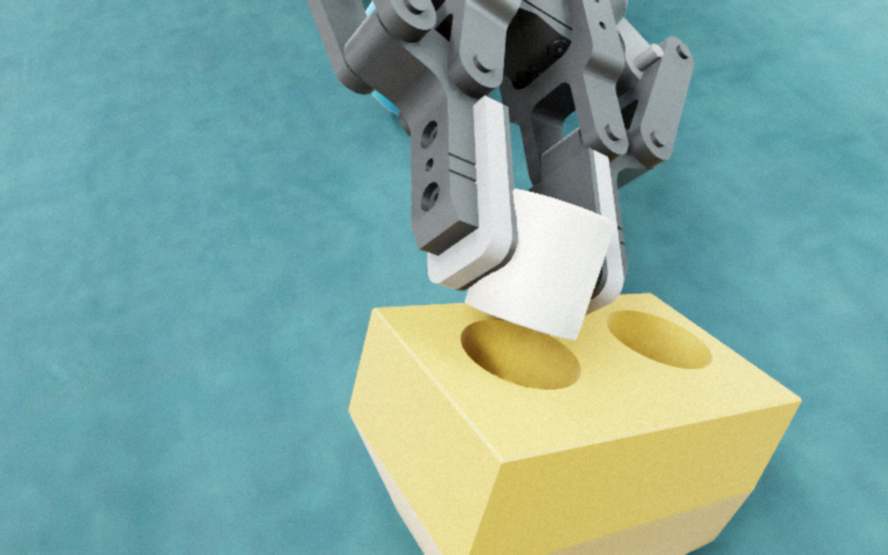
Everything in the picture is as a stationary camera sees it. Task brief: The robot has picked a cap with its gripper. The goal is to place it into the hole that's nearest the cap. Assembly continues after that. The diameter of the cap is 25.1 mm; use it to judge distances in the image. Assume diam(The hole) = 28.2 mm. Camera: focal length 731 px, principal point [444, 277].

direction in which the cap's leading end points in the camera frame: [-0.32, 0.95, 0.04]
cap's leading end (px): [519, 321]
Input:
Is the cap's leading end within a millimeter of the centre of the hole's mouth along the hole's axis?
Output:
no
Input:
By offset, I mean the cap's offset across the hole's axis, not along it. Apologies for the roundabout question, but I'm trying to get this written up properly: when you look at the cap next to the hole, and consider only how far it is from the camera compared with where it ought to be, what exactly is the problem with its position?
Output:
It's too close to the camera
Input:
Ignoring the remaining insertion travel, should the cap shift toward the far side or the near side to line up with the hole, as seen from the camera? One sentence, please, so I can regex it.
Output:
It should shift toward the far side.
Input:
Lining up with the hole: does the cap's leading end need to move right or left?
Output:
right
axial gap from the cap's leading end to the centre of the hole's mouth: 9.5 mm
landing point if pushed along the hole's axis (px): [507, 357]
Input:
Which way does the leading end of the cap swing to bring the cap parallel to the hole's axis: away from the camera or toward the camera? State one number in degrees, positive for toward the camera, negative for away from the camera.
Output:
-22
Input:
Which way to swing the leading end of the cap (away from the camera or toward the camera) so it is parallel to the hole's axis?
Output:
away
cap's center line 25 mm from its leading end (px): [557, 210]
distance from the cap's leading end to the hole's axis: 5.1 mm
